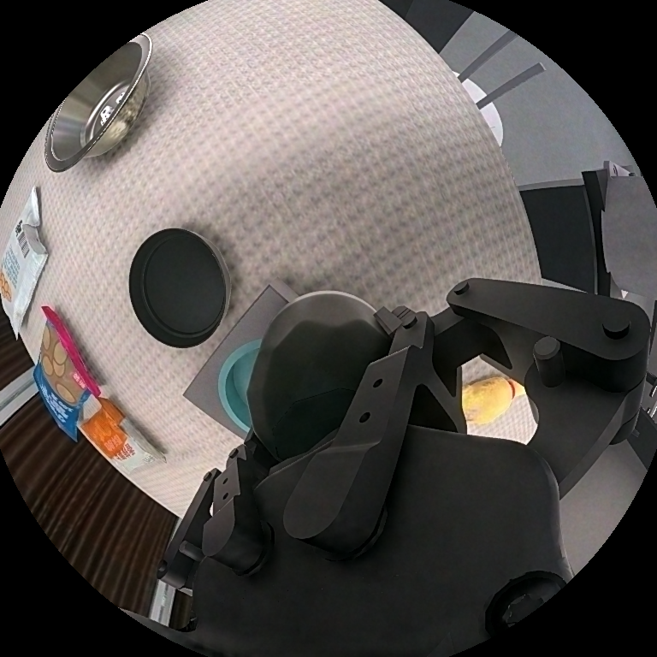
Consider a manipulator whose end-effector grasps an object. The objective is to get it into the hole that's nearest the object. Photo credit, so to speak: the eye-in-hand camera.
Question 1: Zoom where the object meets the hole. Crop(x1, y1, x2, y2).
crop(190, 200, 530, 540)
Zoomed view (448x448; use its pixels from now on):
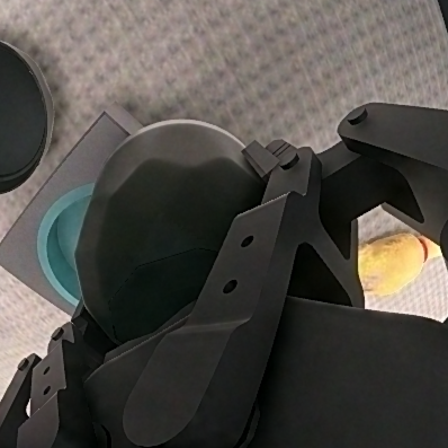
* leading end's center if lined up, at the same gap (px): [119, 267]
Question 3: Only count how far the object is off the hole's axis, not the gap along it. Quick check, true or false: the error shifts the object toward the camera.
True
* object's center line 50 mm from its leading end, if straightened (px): [187, 279]
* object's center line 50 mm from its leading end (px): [190, 281]
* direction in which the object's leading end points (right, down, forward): [-0.06, -0.36, 0.93]
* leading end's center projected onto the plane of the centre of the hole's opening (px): [180, 201]
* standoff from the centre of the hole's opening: 3.8 mm
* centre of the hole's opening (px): [120, 262]
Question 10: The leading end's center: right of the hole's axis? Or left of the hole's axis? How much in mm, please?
right, 25.7 mm
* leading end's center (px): [180, 205]
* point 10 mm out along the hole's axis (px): [117, 275]
